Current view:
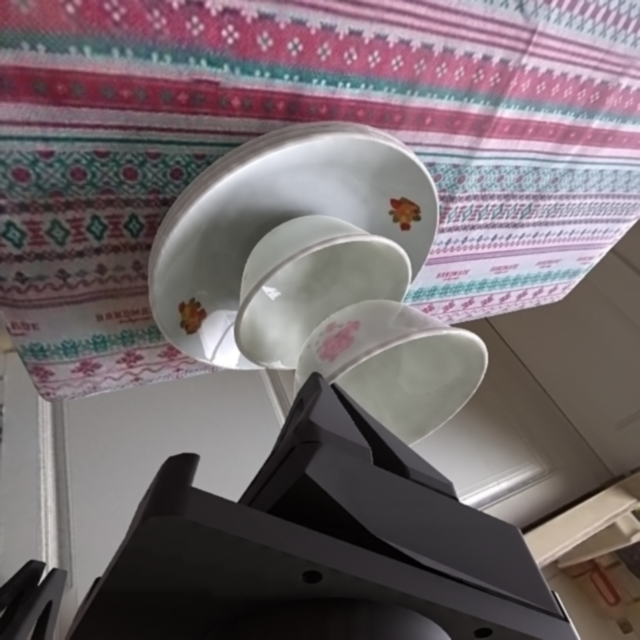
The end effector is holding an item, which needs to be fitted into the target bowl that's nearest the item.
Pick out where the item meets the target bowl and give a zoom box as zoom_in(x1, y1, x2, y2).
zoom_in(180, 160, 470, 450)
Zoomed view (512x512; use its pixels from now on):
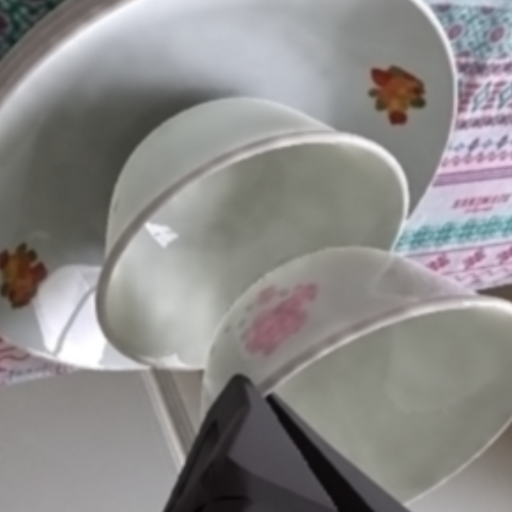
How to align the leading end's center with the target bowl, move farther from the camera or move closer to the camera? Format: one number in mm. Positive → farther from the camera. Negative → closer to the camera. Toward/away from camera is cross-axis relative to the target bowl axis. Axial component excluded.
-15.1
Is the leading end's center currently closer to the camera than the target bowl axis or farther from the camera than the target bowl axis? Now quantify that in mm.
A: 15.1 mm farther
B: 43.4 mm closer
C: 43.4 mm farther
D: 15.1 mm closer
A
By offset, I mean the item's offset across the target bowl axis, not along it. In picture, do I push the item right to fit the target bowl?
No
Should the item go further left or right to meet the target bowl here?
left
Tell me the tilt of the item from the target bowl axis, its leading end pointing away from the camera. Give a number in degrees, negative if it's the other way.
7.5
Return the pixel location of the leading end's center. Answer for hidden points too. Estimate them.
(299, 309)
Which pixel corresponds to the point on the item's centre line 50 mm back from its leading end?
(370, 429)
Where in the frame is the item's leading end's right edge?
(369, 269)
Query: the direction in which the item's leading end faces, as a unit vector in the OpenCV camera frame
[-0.36, -0.66, 0.66]
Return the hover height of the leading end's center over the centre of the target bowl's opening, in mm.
11.0 mm
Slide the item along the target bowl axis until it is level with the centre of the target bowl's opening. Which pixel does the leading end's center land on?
(285, 284)
